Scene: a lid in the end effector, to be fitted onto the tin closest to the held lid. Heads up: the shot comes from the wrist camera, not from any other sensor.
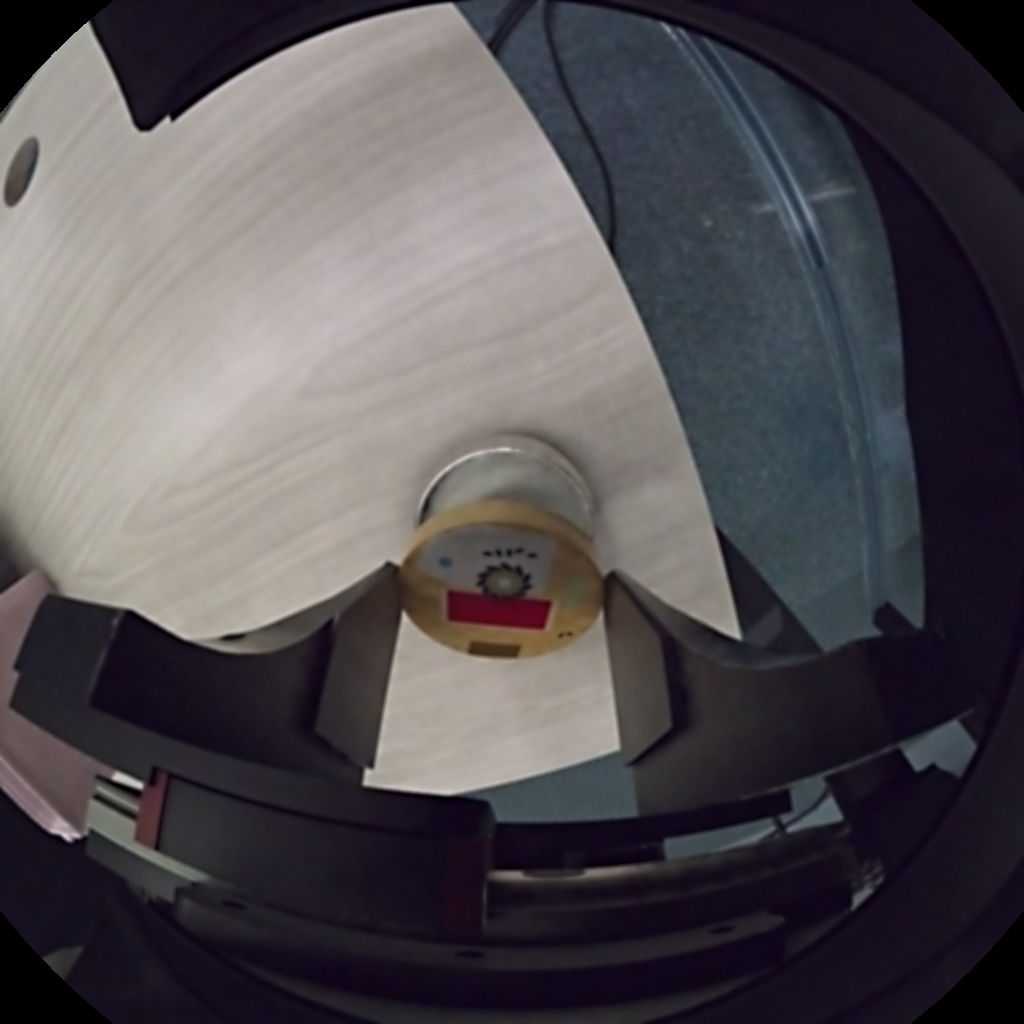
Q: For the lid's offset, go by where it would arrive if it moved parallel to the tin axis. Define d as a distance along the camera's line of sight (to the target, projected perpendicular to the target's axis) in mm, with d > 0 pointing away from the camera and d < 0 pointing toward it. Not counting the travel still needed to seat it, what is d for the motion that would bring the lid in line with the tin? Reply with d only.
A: -9.8
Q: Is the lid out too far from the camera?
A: Yes
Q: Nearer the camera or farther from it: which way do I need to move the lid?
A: Nearer the camera.
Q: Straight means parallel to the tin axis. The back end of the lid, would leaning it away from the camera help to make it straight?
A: No
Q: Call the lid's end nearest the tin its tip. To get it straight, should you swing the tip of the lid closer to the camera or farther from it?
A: farther
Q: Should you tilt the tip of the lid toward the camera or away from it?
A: away
